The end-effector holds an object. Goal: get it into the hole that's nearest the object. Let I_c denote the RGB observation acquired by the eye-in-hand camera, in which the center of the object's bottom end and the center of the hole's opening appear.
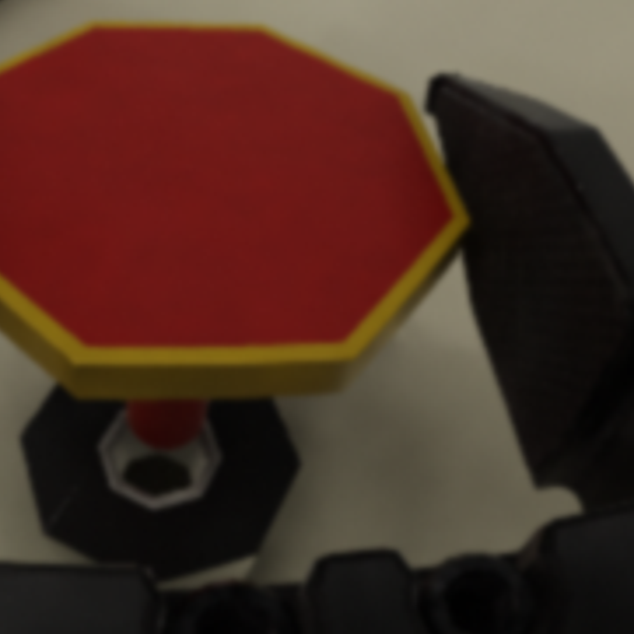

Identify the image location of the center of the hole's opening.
(160, 452)
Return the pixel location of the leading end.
(164, 424)
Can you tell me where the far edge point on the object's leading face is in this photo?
(168, 396)
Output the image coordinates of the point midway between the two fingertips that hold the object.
(187, 112)
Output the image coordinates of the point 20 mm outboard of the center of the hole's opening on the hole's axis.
(166, 400)
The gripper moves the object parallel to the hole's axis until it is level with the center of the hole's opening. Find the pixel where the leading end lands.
(164, 428)
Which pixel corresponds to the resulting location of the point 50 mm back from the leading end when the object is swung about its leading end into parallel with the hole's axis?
(186, 248)
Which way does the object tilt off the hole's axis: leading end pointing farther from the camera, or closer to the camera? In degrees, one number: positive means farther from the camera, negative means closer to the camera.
-8
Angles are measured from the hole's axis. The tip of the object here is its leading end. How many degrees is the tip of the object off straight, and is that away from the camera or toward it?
8°, toward the camera
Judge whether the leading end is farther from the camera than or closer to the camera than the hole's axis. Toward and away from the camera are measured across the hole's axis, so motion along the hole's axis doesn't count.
farther
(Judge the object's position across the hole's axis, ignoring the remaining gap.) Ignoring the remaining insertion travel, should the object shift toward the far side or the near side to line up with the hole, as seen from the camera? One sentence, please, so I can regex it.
It should shift toward the near side.
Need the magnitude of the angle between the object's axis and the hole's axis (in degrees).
8°
